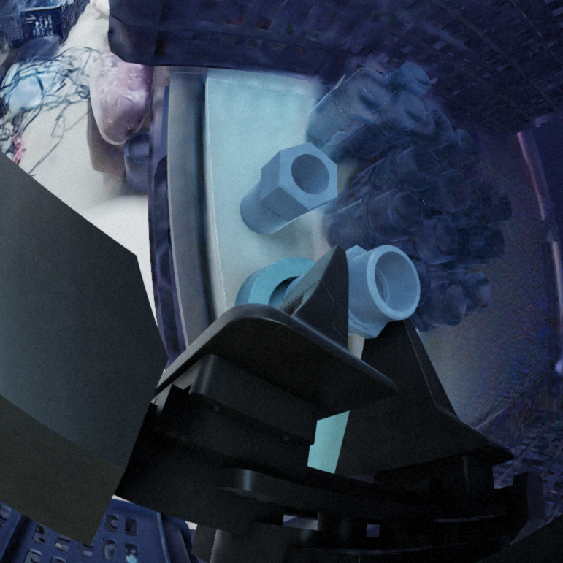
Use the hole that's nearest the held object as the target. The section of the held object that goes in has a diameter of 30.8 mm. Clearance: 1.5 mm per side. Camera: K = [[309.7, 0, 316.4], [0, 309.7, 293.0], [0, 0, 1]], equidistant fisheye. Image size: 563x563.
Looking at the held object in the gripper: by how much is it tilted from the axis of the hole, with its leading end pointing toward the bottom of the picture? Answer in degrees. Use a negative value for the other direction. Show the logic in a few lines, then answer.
Leading end at [311, 307]
50 mm back along its center line: [385, 284]
If it were straight, that would be at [381, 303]
The difference has a component of 19.1 px toward the top of the picture
At about 2.9 px/mm, that's 19.1 / 2.9 = 6.6 mm
Its back end leans asin(6.6 / 50) = 8° that way, so its leading end points toward the bottom of the picture
Answer: 8
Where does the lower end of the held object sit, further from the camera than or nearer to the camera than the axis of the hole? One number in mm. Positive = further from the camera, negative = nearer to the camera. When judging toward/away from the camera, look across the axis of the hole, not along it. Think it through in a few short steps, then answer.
Leading end at [311, 307], hole at [300, 310]
Gap along the axis ≈ 5.5 mm
Pushed straight in, it lands at [306, 307]
Its miss has a component of 6.0 px further from the camera
Scale that way ≈ 1.82 px/mm
Offset = 6.0 / 1.82 = 3.3 mm
Answer: 3.3
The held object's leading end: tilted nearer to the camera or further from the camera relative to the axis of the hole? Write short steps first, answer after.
If it were straight, the held object would be seen about 28° from end-on
It's seen about 32° from end-on
Its back end leans 32 - 28 = 4° further from the camera, so its leading end points nearer to the camera
Answer: nearer
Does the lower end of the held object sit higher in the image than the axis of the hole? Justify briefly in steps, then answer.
Leading end at [311, 307], hole at [300, 310]
Gap along the axis ≈ 5.5 mm
Pushed straight in, it lands at [306, 307]
Its miss has a component of 2.9 px toward the top of the picture
Scale that way ≈ 2.04 px/mm
Offset = 2.9 / 2.04 = 1.4 mm
Answer: yes
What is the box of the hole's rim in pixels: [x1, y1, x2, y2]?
[267, 276, 329, 345]
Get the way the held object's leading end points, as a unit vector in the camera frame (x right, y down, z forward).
[-0.53, 0.19, 0.83]
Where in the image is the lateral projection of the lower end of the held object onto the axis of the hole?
[305, 310]
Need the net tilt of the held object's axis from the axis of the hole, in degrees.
8°
